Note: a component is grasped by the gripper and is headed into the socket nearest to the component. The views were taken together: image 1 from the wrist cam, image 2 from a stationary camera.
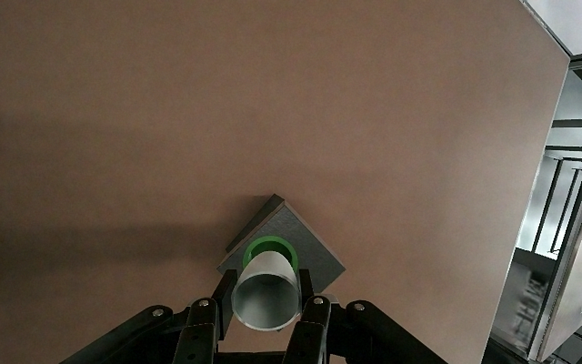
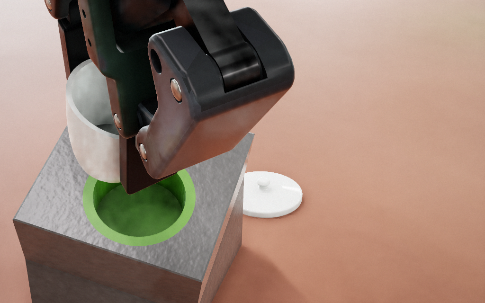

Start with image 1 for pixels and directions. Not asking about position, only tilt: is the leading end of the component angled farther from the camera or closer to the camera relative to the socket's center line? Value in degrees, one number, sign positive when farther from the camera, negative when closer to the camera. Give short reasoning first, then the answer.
If it were straight, the component would be seen about 23° from end-on
It's seen about 35° from end-on
Its rear end leans 35 - 23 = 12° farther from the camera, so its leading end points closer to the camera
So: -12
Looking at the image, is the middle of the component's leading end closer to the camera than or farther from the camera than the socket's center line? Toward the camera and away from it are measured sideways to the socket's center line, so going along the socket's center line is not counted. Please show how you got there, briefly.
Image 1: leading end at (270, 266), socket at (270, 263)
Image 2: leading end at (110, 156), socket at (139, 195)
Let g be the gap along the axis, d the offset away from image 1's camera, and s the offset to the right in image 1
s ≈ 0.4 mm
In image 1 it looks 2.4 mm out along the axis: 0.37 g + 0.93 d = 2.4
In image 2 it looks 15.8 mm out along the axis: 0.5 g + 0.24 d + 0.83 s = 15.8
Solving: g = 36.7 mm, d = -12.0 mm
So: Closer
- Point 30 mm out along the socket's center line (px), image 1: (267, 278)
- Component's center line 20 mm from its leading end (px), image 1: (268, 284)
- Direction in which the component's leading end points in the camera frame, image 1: [-0.02, -0.24, 0.97]
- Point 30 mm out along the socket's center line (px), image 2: (140, 159)
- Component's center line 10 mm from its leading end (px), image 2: (114, 140)
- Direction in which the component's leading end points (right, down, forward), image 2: [-0.30, 0.62, 0.72]
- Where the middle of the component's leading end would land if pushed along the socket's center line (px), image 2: (113, 201)
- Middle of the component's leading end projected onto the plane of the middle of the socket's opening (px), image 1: (273, 250)
